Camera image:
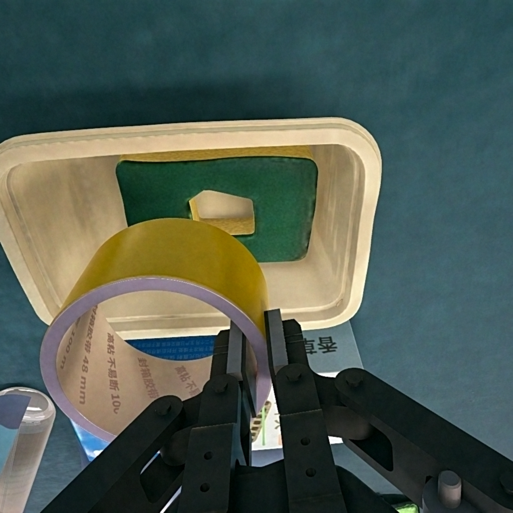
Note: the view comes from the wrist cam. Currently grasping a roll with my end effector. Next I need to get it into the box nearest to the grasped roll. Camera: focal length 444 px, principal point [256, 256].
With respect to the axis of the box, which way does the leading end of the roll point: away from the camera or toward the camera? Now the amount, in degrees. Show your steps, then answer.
If it were straight, the roll would be seen about 44° from end-on
It's seen about 35° from end-on
Its back end leans 44 - 35 = 9° toward the camera, so its leading end points away from the camera
So: Away, 9 deg
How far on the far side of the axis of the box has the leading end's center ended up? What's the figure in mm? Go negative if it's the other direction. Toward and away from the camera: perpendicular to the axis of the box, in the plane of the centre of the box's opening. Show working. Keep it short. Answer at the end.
Leading end at [178, 300], box at [193, 251]
Gap along the axis ≈ 19.5 mm
Pushed straight in, it lands at [182, 274]
Its miss has a component of 24.4 px away from the camera
Scale that way ≈ 1.5 px/mm
Offset = 24.4 / 1.5 = 16.3 mm
So: 16.3
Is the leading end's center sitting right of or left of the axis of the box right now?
Left
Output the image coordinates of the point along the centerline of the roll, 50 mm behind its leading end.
[161, 370]
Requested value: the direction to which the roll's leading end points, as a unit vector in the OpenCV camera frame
[-0.02, -0.47, 0.88]
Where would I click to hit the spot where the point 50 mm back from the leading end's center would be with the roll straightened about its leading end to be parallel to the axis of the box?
[168, 384]
